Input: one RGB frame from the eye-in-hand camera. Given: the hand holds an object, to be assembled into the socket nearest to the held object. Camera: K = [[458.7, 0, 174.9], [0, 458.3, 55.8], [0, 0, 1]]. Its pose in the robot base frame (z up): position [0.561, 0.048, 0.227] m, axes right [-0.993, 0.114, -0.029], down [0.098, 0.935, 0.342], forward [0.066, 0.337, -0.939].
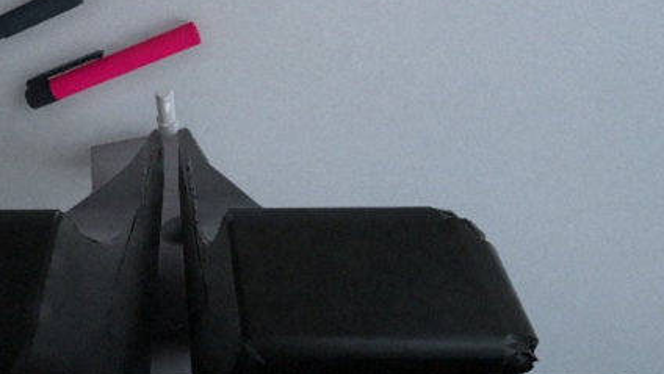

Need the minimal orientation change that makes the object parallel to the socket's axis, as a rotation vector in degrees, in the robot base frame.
[25, 0, 3]
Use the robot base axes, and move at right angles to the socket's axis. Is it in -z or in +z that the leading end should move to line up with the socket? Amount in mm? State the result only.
+z, 8 mm
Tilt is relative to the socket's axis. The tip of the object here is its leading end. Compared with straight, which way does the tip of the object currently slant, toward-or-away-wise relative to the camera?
Away from the camera
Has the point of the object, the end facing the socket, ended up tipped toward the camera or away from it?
Away from it
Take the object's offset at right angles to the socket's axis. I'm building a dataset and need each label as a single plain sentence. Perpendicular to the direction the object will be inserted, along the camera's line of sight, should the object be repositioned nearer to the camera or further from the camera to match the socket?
It should be repositioned nearer to the camera.
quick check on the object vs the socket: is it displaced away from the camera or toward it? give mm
away from the camera, 8 mm
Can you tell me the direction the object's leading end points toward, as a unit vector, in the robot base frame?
[0.06, 0.90, -0.43]
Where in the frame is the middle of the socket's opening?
(181, 229)
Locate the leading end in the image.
(169, 137)
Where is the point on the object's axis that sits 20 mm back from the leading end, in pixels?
(164, 96)
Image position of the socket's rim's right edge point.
(199, 227)
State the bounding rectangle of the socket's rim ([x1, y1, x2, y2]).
[163, 217, 198, 242]
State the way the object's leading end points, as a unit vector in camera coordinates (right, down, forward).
[0.06, 0.70, 0.71]
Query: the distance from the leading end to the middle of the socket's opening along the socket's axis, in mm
30 mm
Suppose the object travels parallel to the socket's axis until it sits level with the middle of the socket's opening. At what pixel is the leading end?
(179, 213)
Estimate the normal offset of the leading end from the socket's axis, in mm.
8 mm
